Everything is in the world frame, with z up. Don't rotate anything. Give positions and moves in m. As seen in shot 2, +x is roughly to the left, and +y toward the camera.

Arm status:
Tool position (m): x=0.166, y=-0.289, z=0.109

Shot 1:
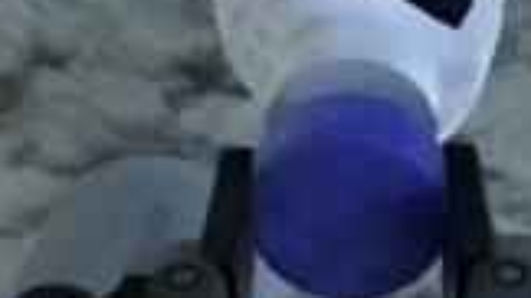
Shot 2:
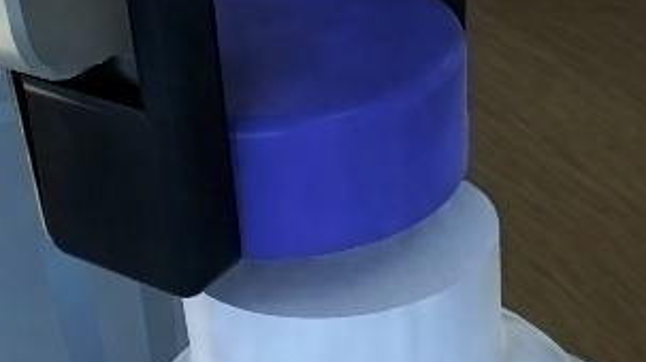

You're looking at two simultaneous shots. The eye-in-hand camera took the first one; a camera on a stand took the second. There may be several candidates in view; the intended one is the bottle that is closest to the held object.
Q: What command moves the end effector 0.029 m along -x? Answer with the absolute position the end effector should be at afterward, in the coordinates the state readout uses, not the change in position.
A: x=0.137, y=-0.289, z=0.109
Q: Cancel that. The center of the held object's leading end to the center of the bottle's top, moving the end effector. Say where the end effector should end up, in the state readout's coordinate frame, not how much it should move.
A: x=0.162, y=-0.285, z=0.102
